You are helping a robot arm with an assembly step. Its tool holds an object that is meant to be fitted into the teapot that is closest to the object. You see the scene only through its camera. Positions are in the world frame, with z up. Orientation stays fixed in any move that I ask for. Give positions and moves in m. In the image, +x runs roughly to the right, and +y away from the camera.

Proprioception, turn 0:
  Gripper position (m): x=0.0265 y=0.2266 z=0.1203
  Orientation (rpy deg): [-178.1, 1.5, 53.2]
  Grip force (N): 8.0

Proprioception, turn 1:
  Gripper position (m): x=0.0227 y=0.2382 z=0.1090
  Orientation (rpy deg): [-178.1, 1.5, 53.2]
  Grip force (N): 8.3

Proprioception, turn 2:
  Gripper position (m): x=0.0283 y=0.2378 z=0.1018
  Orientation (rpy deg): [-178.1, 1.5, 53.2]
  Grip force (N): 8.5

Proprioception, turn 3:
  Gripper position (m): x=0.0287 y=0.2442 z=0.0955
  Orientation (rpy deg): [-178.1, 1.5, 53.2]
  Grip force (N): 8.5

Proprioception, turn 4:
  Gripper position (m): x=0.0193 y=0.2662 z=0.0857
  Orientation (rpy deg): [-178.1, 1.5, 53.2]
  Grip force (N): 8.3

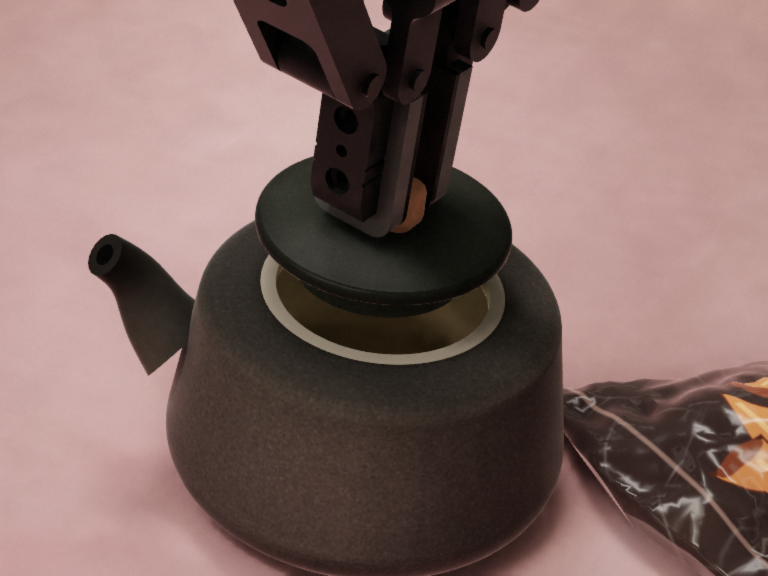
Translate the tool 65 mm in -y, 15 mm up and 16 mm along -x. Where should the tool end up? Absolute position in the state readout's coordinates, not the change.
x=0.0033 y=0.2012 z=0.1007

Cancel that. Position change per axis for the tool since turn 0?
x=-0.0072 y=0.0396 z=-0.0346
